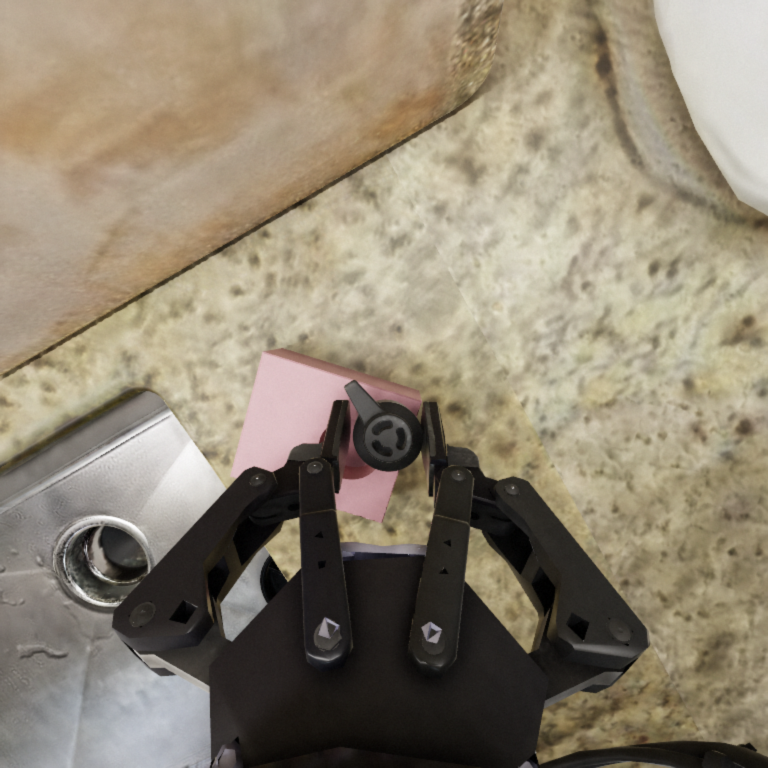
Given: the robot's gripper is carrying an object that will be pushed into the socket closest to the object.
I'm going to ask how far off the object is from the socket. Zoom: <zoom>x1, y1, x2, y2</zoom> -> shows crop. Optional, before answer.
<zoom>240, 310, 500, 570</zoom>
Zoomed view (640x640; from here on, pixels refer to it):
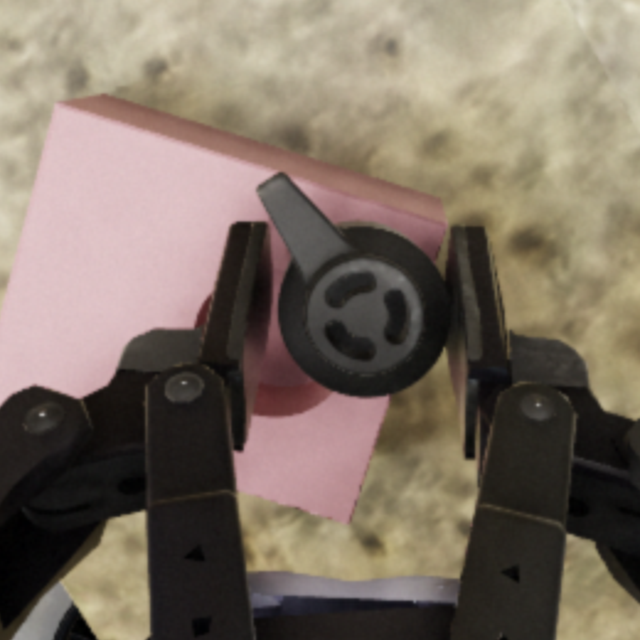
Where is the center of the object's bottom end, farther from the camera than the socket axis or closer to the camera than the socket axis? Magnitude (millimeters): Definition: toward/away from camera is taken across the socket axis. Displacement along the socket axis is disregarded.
16 mm closer
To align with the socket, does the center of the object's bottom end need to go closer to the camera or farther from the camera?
farther
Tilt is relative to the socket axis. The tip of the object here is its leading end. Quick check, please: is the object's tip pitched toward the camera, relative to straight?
No
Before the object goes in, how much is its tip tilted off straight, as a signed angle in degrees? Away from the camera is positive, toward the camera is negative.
+10°
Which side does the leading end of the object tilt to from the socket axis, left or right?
left
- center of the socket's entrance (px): (271, 343)
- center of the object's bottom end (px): (360, 296)
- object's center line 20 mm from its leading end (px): (365, 307)
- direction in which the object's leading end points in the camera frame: [-0.04, 0.02, 1.00]
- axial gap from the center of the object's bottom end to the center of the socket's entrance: 3 mm
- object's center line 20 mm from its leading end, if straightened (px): (356, 324)
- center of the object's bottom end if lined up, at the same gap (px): (269, 348)
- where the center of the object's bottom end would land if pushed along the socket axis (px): (360, 291)
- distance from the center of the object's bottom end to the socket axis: 21 mm
